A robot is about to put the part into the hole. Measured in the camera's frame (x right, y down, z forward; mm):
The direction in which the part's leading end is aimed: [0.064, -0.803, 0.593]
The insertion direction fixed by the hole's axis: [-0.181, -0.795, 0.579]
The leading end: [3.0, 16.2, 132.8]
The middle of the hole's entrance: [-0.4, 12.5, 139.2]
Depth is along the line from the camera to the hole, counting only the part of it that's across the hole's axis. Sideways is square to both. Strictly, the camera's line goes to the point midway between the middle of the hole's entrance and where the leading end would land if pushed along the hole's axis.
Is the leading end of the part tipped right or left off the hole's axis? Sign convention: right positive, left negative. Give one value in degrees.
14
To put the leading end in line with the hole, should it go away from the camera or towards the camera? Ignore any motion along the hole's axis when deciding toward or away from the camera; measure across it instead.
away
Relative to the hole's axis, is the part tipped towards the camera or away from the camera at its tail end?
towards
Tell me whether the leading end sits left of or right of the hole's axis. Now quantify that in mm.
right, 2.4 mm
